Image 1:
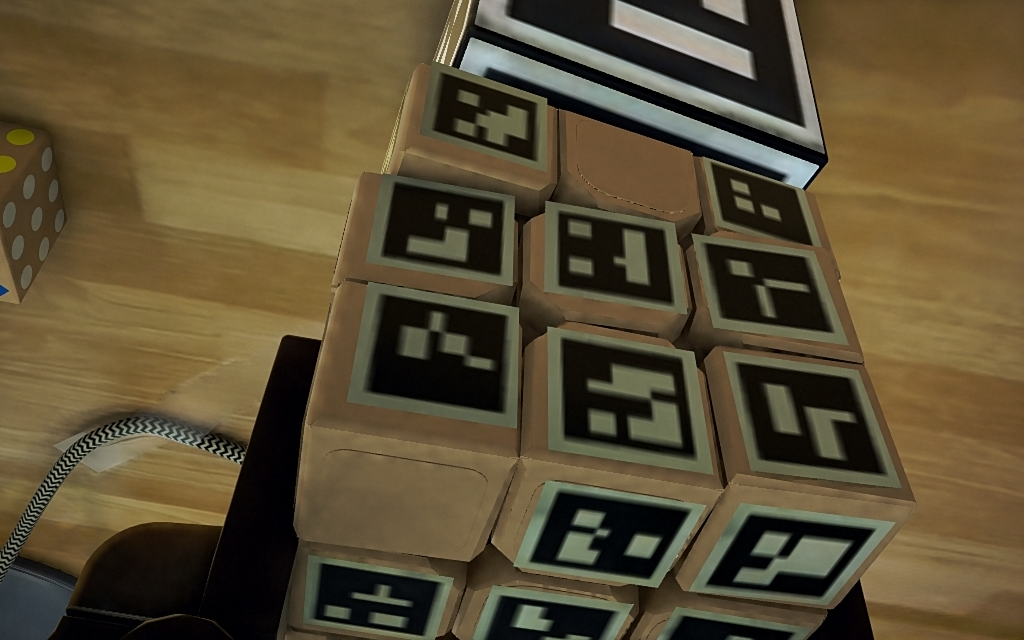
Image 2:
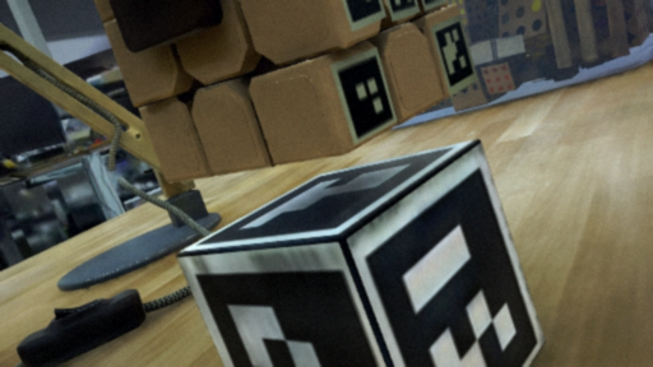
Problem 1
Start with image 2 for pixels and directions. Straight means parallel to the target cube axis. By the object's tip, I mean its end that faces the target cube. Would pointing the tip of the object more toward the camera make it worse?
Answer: No

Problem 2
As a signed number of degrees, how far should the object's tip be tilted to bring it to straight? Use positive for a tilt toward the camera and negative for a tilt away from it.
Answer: +3°

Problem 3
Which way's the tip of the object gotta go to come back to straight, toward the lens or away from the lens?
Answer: Toward

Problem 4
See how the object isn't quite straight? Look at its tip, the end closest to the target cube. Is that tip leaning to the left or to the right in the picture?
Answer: Left

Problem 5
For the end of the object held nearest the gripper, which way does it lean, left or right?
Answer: right

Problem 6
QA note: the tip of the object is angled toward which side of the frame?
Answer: Left

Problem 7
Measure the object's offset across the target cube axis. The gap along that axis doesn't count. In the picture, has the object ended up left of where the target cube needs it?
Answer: No

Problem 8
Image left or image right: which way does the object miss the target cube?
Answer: Image right

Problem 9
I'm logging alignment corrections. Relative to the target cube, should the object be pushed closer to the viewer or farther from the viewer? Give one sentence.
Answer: It should be pushed closer to the viewer.

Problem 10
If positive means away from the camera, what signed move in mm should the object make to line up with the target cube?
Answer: -1.4 mm

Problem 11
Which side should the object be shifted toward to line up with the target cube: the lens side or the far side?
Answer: the lens side
